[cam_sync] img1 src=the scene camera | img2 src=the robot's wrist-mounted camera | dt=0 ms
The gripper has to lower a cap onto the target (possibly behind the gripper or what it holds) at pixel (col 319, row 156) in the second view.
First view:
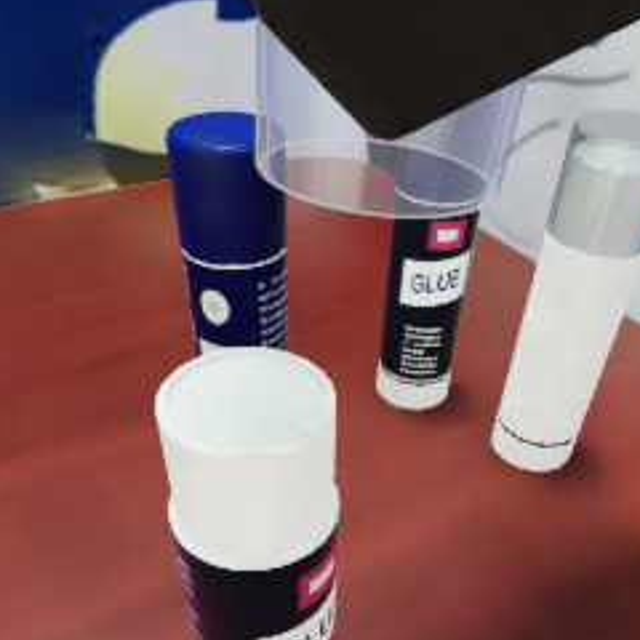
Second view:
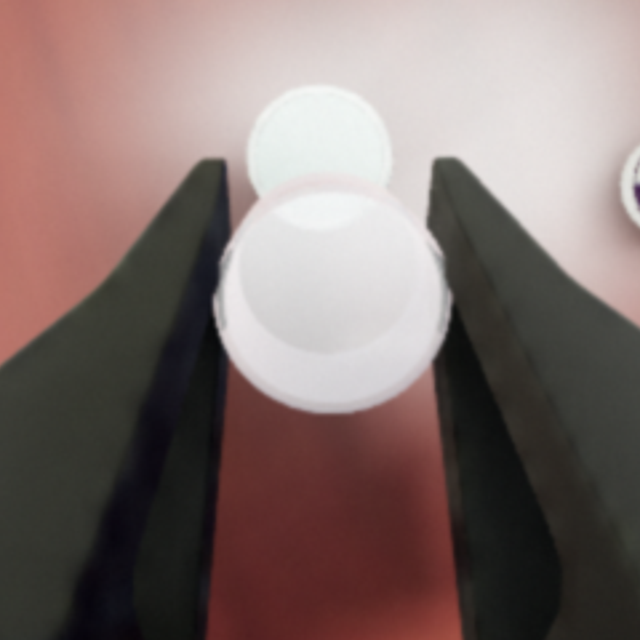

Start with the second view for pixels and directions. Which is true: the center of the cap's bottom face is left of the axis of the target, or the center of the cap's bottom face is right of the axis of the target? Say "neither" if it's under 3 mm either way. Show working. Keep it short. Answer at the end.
Bottom at (328, 267), target at (319, 156)
Gap along the axis ≈ 25.3 mm
Pushed straight on, it lands at (330, 255)
Its miss has a component of 10.7 px right
Scale that way ≈ 6.52 px/mm
Offset = 10.7 / 6.52 = 1.6 mm
Answer: neither
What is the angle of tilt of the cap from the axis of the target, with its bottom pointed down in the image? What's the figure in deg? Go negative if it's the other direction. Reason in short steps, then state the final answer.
Bottom at (328, 267)
20 mm back along its center line: (332, 294)
If it were straight, that would be at (326, 281)
The difference has a component of 13.2 px down in the image
At about 8.96 px/mm, that's 13.2 / 8.96 = 1.5 mm
Its rear end leans asin(1.5 / 20) = 4° that way, so its bottom points up in the image
Answer: -4
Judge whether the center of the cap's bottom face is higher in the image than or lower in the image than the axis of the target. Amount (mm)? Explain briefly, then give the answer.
Bottom at (328, 267), target at (319, 156)
Gap along the axis ≈ 25.3 mm
Pushed straight on, it lands at (330, 255)
Its miss has a component of 99.0 px down in the image
Scale that way ≈ 6.45 px/mm
Offset = 99.0 / 6.45 = 15.3 mm
Answer: Lower, 15.3 mm
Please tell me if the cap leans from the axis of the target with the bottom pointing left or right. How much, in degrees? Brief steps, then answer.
Bottom at (328, 267)
20 mm back along its center line: (332, 294)
If it were straight, that would be at (326, 281)
The difference has a component of 6.0 px right
At about 9.16 px/mm, that's 6.0 / 9.16 = 0.7 mm
Its rear end leans asin(0.7 / 20) = 2° that way, so its bottom points left
Answer: Left, 2 degrees
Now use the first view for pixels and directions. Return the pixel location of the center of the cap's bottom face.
(377, 173)
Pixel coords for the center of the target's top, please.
(246, 395)
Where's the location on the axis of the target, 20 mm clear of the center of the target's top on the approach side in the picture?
(234, 240)
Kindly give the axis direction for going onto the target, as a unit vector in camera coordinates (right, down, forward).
[-0.03, 0.71, 0.70]
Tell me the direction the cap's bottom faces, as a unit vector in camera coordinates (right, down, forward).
[-0.09, 0.74, 0.66]
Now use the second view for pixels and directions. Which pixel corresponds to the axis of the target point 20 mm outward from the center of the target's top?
(316, 151)
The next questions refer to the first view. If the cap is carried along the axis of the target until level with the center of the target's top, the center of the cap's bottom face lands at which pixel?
(362, 375)
